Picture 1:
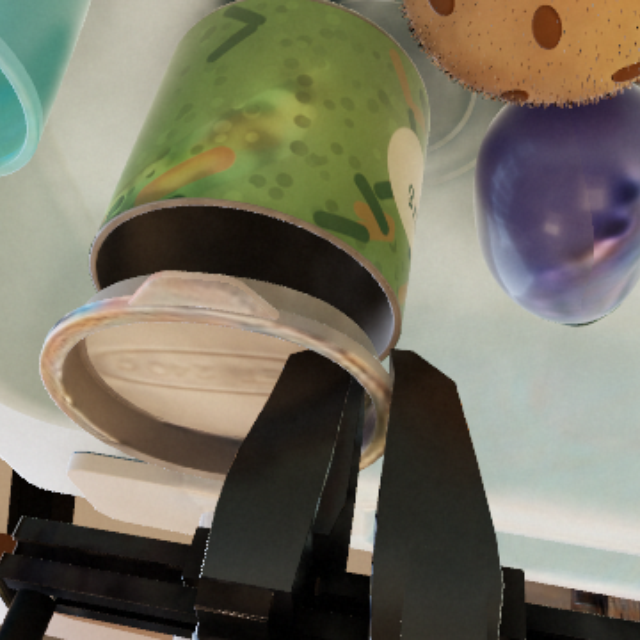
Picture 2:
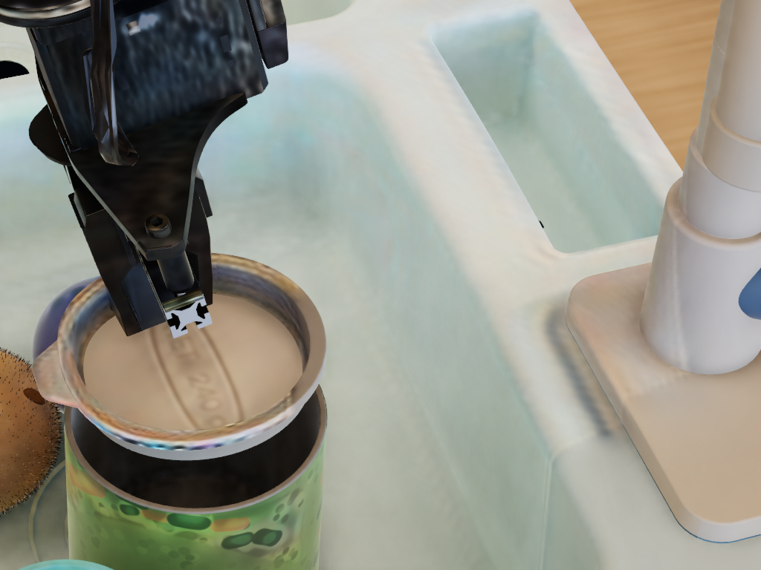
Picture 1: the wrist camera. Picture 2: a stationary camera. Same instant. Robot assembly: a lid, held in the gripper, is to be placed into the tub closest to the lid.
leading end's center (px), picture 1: (227, 363)
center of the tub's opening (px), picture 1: (242, 307)
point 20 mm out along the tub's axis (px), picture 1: (216, 396)
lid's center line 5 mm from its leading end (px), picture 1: (222, 386)
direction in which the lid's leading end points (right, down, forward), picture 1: [0.15, -0.81, 0.57]
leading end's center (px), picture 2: (191, 374)
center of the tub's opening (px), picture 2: (196, 413)
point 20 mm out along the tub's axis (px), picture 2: (197, 356)
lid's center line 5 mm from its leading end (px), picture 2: (190, 358)
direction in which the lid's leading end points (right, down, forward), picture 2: [0.01, 0.74, 0.67]
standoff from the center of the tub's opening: 13.6 mm
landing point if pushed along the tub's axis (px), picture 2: (190, 413)
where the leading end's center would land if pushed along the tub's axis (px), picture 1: (244, 304)

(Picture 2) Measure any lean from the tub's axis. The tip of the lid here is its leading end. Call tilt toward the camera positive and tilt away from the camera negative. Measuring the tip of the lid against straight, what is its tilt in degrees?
+3.1°

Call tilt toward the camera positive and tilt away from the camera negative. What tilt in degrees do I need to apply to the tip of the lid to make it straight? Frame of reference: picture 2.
-3.1°

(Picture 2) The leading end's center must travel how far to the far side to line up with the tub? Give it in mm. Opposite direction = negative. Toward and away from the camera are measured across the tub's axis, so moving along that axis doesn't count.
-0.2
